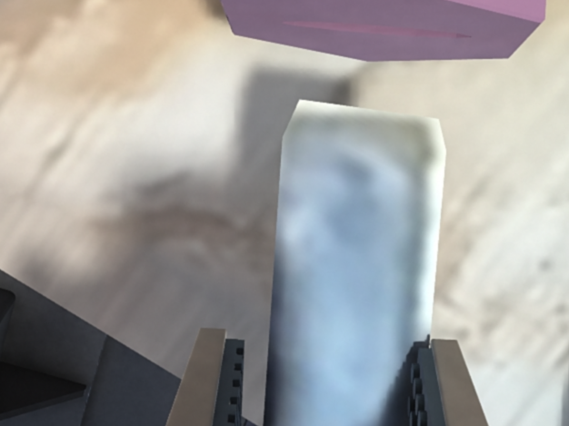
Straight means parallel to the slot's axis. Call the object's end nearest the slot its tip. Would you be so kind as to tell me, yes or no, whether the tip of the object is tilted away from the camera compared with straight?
No
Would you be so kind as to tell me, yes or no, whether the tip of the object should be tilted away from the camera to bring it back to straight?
Yes
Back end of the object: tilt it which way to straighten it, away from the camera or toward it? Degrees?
Toward the camera, 5°
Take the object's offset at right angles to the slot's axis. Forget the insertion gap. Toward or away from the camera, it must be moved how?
Away from the camera
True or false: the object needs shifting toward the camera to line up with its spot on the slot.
False
